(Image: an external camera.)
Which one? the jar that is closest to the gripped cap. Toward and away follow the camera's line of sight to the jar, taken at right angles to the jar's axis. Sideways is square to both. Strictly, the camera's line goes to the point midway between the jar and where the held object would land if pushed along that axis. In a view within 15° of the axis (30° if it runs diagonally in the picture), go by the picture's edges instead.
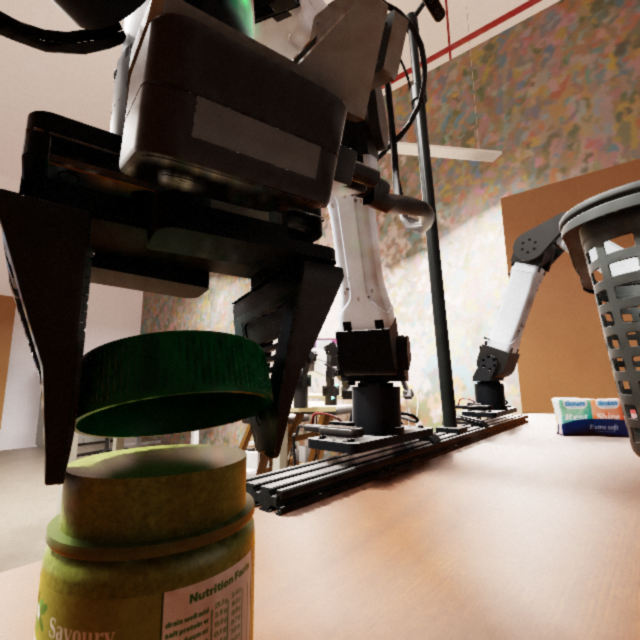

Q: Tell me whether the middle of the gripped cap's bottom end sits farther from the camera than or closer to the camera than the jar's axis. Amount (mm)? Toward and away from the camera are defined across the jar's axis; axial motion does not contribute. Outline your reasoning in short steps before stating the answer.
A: Lower end at (180, 417), jar at (162, 457)
Gap along the axis ≈ 14.3 mm
Pushed straight on, it lands at (178, 459)
Its miss has a component of 2.9 px closer to the camera
Scale that way ≈ 0.5 px/mm
Offset = 2.9 / 0.5 = 5.8 mm
Answer: 5.8 mm closer

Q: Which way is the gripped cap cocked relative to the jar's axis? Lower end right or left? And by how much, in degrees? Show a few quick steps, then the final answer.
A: Lower end at (180, 417)
20 mm back along its center line: (178, 364)
If it were straight, that would be at (183, 361)
The difference has a component of 4.8 px left
At about 2.84 px/mm, that's 4.8 / 2.84 = 1.7 mm
Its back end leans asin(1.7 / 20) = 5° that way, so its lower end points right
Answer: 5 deg right

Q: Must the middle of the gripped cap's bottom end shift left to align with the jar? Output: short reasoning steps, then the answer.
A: Lower end at (180, 417), jar at (162, 457)
Gap along the axis ≈ 14.3 mm
Pushed straight on, it lands at (178, 459)
Its miss has a component of 15.8 px right
Scale that way ≈ 3.01 px/mm
Offset = 15.8 / 3.01 = 5.2 mm
Answer: yes

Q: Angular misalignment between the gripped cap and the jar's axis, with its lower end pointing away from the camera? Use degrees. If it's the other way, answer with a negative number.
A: -16

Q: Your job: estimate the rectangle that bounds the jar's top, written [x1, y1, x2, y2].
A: [64, 444, 246, 477]

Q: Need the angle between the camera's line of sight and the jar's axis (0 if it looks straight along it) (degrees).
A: 80

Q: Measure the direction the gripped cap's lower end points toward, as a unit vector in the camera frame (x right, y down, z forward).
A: [0.19, 0.90, -0.38]
